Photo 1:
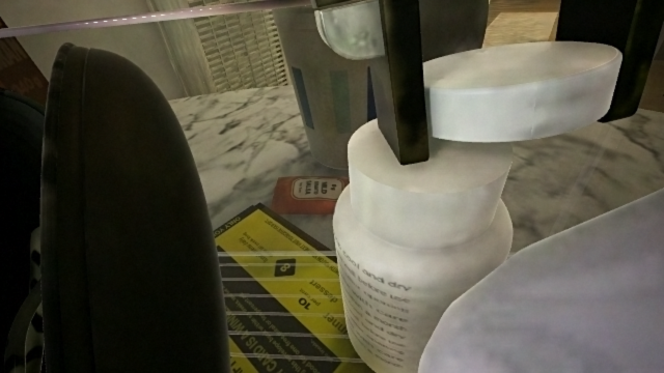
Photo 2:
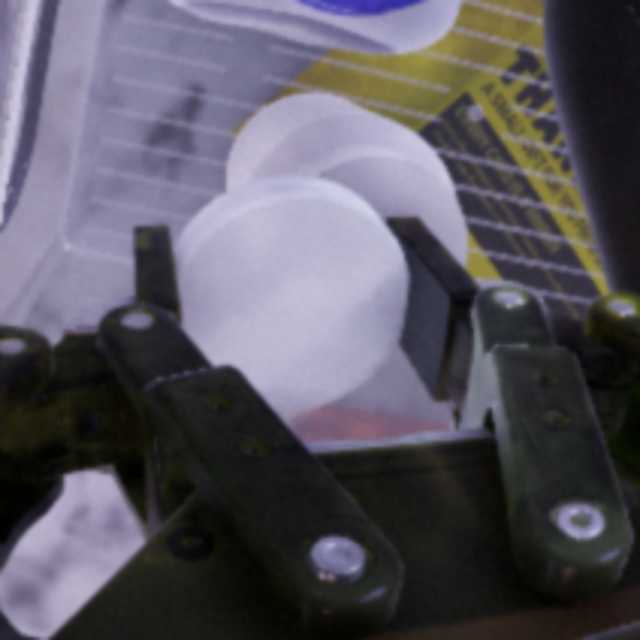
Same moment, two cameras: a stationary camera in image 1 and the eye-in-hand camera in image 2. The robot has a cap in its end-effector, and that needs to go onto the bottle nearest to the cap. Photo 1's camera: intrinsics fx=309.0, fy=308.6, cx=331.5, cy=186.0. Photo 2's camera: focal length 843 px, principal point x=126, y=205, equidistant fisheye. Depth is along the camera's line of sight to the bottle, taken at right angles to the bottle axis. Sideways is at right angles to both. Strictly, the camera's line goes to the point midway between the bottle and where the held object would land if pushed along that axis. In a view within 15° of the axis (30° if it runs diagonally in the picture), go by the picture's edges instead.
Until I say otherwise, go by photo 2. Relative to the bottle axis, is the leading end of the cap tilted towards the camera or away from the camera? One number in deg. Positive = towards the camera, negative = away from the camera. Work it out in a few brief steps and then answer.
If it were straight, the cap would be seen about 19° from end-on
It's seen about 29° from end-on
Its rear end leans 29 - 19 = 10° away from the camera, so its leading end points towards the camera
Answer: 10

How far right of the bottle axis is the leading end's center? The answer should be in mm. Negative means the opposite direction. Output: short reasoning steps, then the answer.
Leading end at x=282, y=285, bottle at x=374, y=254
Gap along the axis ≈ 5.1 mm
Pushed straight on, it lands at x=279, y=278
Its miss has a component of 94.4 px left
Scale that way ≈ 4.9 px/mm
Offset = 94.4 / 4.9 = 19.3 mm
Answer: -19.3
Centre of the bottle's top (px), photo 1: x=425, y=143
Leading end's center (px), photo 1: x=493, y=107
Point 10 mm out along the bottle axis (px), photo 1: x=428, y=107
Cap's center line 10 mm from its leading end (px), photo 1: x=495, y=67
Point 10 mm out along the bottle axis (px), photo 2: x=386, y=268
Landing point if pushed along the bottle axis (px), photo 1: x=489, y=124

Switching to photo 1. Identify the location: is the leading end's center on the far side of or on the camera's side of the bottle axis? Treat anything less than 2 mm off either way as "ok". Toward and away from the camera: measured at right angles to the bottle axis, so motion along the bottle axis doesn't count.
Far side

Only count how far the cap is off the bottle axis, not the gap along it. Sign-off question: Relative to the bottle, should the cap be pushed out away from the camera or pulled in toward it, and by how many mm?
In toward the camera, 13.7 mm
